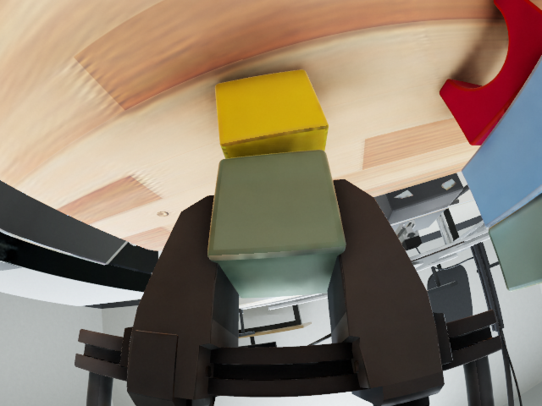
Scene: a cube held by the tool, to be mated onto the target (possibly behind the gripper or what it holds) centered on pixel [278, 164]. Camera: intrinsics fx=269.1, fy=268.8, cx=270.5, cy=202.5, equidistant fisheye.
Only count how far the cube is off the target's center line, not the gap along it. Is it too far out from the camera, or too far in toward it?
Too far out from the camera, 2 mm.

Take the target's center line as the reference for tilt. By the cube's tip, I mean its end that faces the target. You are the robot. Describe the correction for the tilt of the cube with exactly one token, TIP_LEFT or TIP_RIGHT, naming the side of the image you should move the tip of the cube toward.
TIP_LEFT

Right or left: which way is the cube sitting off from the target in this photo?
left

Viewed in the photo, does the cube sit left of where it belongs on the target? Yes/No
Yes

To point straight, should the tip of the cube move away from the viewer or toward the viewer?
toward

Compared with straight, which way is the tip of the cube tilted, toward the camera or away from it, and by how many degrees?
Away from the camera, 13°

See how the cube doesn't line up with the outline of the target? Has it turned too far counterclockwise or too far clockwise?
counterclockwise

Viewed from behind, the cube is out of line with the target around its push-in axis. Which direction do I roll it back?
Clockwise
